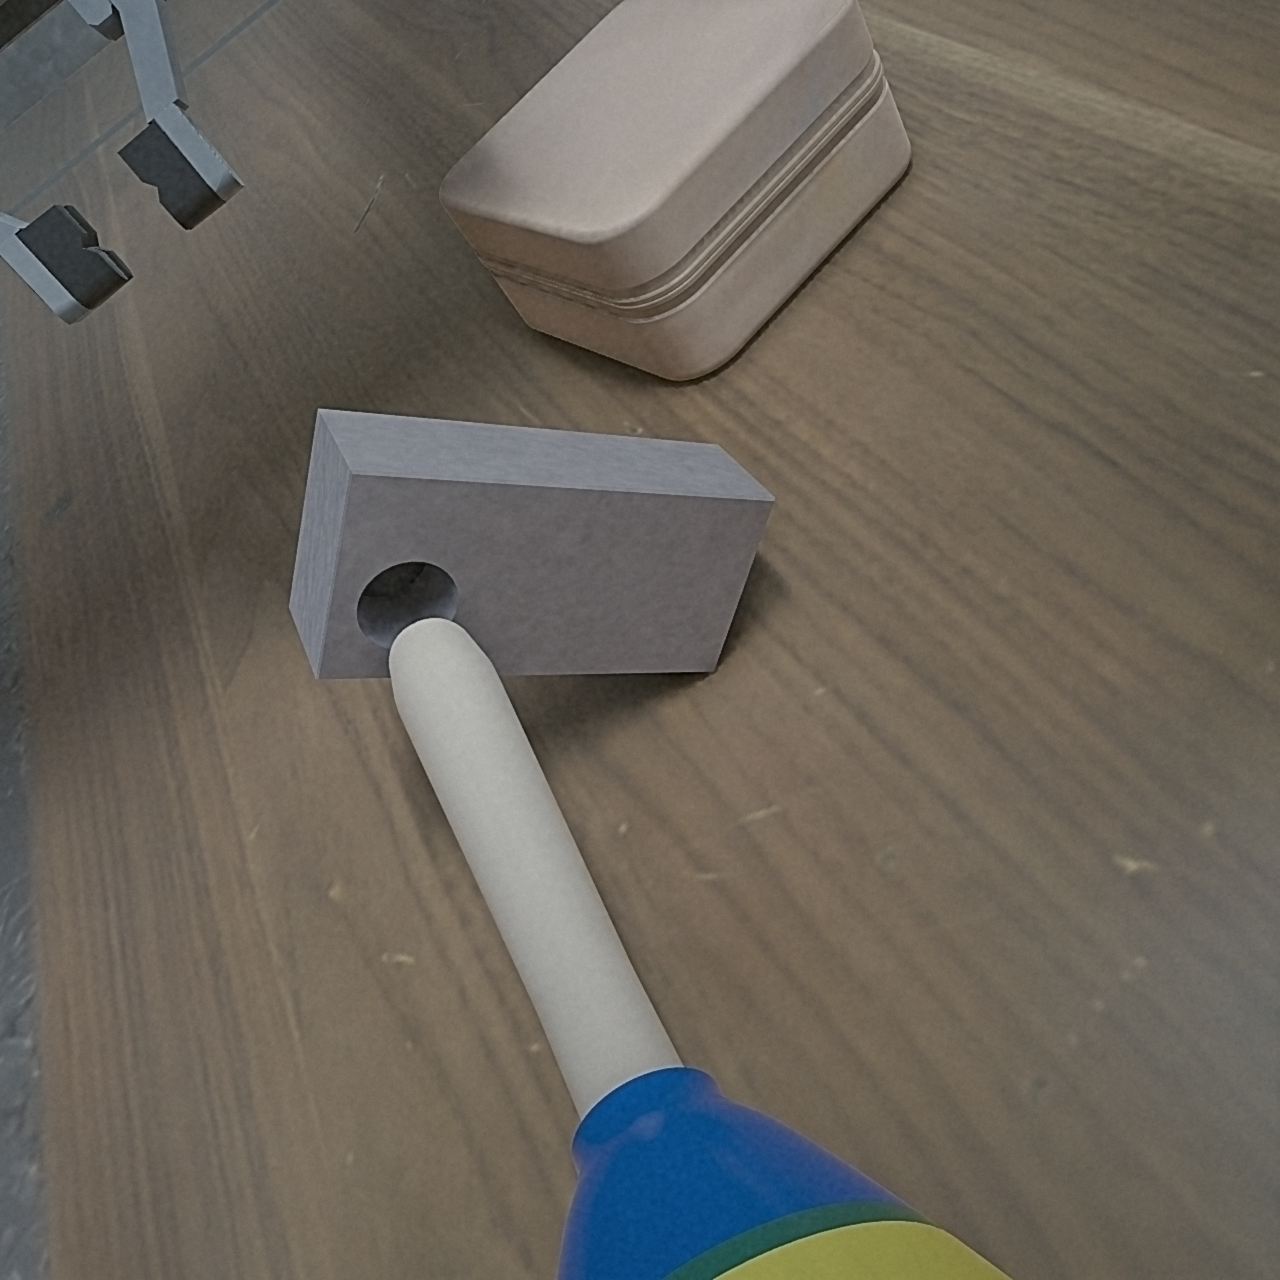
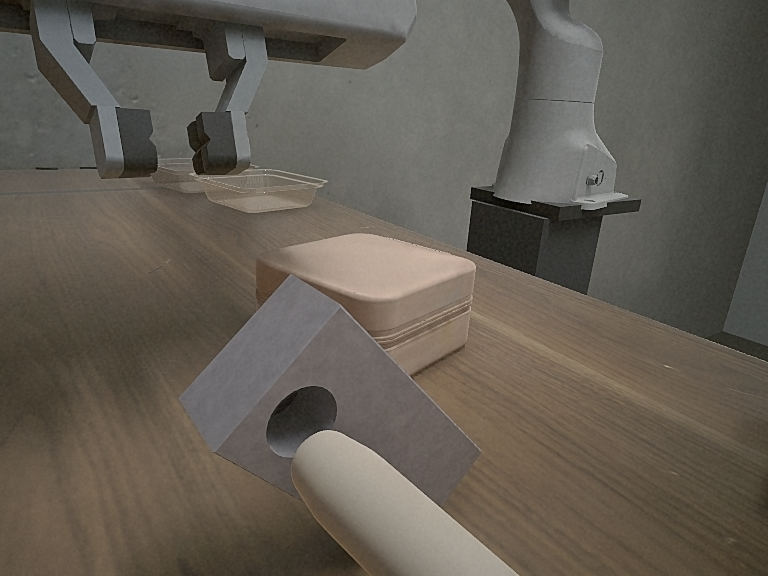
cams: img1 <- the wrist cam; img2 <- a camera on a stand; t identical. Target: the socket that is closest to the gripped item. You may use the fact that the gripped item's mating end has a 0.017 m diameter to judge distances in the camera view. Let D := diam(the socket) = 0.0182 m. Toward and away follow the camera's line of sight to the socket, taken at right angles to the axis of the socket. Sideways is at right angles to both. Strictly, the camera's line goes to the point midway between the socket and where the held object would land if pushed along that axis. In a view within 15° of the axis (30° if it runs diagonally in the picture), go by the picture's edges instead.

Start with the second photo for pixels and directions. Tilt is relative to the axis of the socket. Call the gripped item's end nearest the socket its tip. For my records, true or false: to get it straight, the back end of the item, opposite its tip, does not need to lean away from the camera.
False

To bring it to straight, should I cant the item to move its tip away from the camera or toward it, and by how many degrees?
Tip toward the camera, 5°

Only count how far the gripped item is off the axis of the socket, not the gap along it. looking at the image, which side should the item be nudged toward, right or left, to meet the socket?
right

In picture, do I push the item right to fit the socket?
Yes

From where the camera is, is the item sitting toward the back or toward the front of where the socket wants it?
back

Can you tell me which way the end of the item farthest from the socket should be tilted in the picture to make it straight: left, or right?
Left

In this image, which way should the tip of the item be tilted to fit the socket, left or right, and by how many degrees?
Right, 3 degrees

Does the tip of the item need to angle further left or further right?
Further right
